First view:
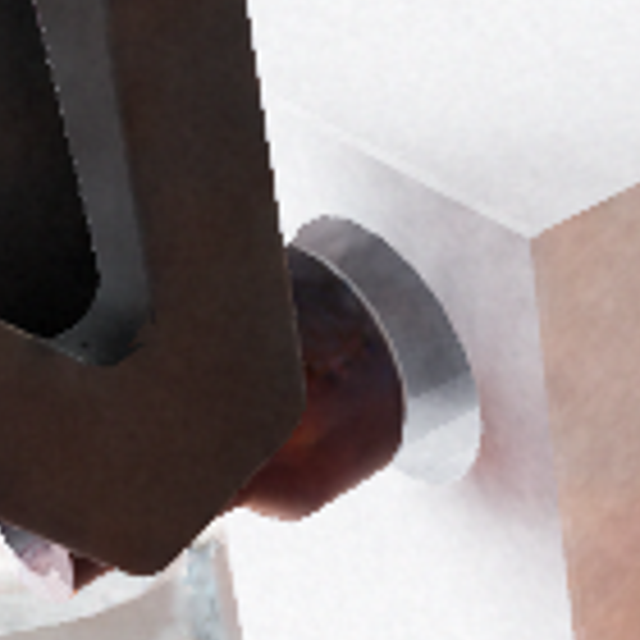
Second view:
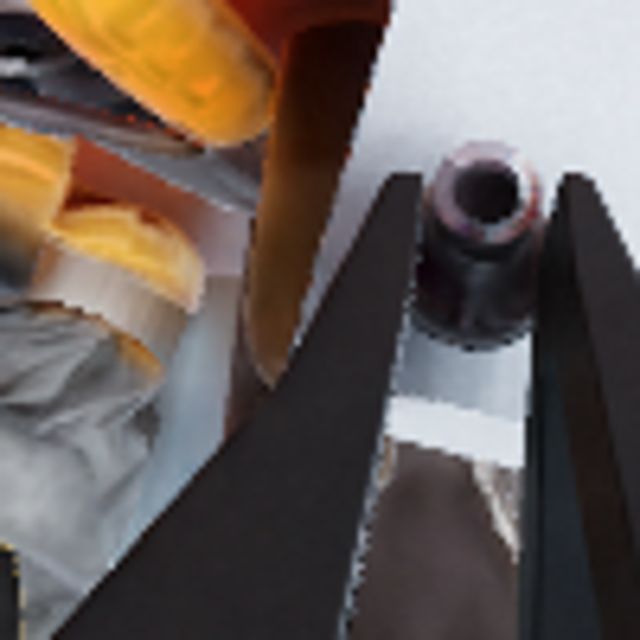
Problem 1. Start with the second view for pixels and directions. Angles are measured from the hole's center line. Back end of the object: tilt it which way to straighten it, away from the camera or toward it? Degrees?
Toward the camera, 2°
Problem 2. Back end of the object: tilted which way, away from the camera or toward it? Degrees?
Away from the camera, 2°
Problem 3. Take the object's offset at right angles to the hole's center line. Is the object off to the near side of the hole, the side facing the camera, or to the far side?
near
